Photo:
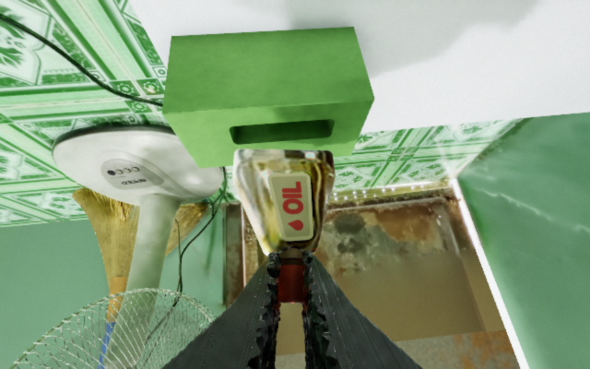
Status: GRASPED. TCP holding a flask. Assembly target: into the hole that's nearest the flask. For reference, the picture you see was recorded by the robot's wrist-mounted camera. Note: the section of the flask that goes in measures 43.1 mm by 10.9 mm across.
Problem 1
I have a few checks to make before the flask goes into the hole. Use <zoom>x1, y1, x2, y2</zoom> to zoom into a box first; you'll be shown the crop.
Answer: <zoom>140, 70, 420, 350</zoom>
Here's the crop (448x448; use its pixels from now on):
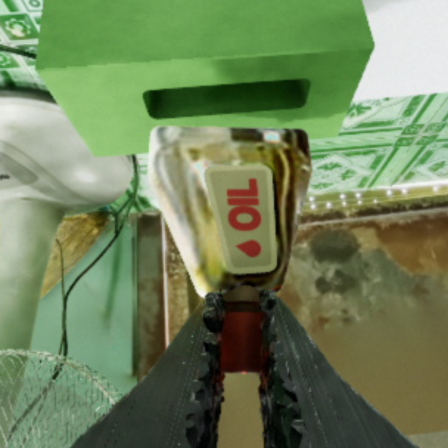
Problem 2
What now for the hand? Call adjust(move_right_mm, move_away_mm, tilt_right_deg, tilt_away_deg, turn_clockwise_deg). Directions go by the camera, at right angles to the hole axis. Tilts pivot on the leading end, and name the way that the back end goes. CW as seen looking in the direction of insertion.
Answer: adjust(0.5, -0.5, 1, 1, -9)
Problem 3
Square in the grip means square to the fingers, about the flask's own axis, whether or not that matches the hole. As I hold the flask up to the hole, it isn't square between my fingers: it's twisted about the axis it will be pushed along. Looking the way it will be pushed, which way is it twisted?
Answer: Clockwise
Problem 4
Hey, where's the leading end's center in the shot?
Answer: [229, 134]
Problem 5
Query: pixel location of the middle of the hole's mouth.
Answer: [227, 99]
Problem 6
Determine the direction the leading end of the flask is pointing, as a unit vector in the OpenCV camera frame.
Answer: [-0.09, -0.91, 0.41]
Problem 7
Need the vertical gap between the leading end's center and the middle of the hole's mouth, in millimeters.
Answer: 11
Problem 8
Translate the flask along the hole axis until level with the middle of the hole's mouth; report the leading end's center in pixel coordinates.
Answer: [226, 100]
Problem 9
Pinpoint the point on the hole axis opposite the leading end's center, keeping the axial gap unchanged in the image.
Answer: [231, 133]
